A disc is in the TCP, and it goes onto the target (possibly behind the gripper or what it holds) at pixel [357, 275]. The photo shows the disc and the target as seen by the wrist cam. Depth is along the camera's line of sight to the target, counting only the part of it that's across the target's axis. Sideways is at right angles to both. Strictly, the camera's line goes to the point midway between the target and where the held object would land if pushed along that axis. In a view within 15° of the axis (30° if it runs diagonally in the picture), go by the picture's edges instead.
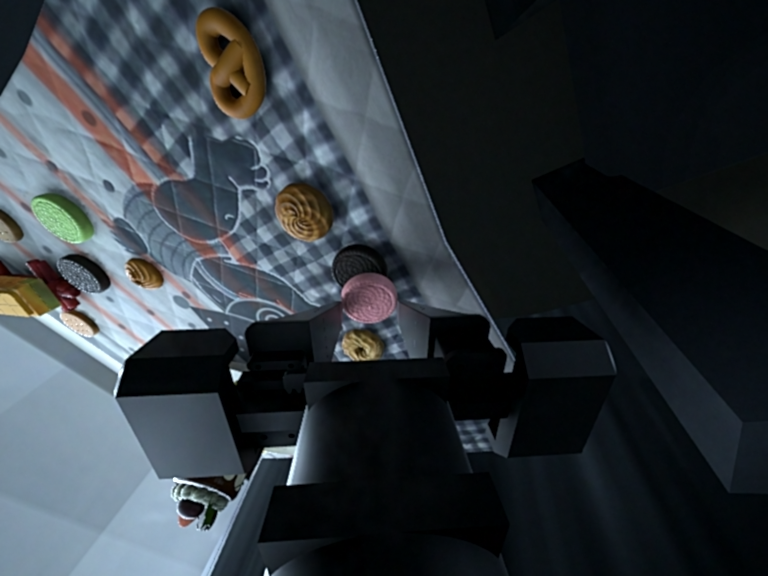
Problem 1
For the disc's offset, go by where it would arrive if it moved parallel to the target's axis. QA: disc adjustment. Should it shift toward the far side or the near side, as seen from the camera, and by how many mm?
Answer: Near side, 6.3 mm

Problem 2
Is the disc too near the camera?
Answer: No

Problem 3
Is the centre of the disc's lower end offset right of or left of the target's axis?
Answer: right

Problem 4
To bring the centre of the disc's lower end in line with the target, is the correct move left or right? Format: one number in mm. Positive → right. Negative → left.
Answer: -13.4

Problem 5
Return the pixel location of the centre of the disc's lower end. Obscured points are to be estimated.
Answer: (369, 294)

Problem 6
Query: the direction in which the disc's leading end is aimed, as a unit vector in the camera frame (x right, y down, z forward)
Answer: [-0.06, -0.60, 0.80]

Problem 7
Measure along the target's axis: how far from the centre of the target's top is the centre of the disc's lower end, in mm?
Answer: 7.7 mm

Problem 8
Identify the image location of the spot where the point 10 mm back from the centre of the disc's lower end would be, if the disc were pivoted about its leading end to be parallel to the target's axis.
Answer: (366, 303)

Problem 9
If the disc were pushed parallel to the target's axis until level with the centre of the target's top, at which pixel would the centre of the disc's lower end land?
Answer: (371, 288)
